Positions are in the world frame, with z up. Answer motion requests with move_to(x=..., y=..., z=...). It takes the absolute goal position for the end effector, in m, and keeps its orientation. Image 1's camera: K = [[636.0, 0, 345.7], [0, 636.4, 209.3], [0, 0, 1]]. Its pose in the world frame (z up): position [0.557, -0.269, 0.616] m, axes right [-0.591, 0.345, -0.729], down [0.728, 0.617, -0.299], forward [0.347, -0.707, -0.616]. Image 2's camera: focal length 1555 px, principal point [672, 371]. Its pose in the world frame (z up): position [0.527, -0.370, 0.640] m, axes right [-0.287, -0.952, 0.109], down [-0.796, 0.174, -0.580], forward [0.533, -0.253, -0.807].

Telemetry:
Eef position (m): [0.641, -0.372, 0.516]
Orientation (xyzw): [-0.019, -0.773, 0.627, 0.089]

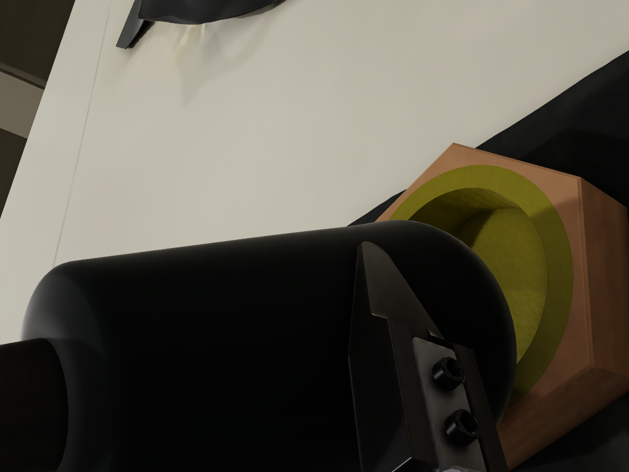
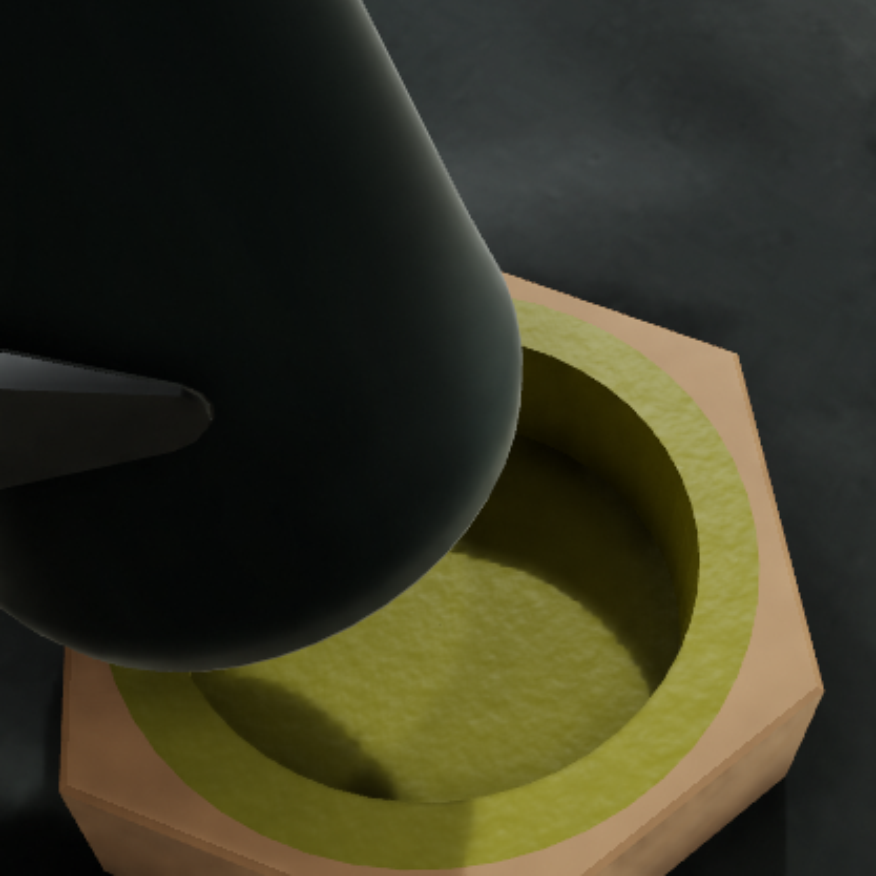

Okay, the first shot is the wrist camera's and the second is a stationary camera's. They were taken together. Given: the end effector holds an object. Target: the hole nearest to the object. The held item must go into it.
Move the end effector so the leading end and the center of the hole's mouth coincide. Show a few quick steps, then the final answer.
Now at [0.641, -0.372, 0.516]
Move by [-0.007, -0.020, -0.021]
x: 0.641 - 0.007 = 0.634
y: -0.372 - 0.020 = -0.392
z: 0.516 - 0.021 = 0.495
Answer: move_to(x=0.634, y=-0.392, z=0.495)
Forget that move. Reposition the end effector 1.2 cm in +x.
move_to(x=0.653, y=-0.372, z=0.516)
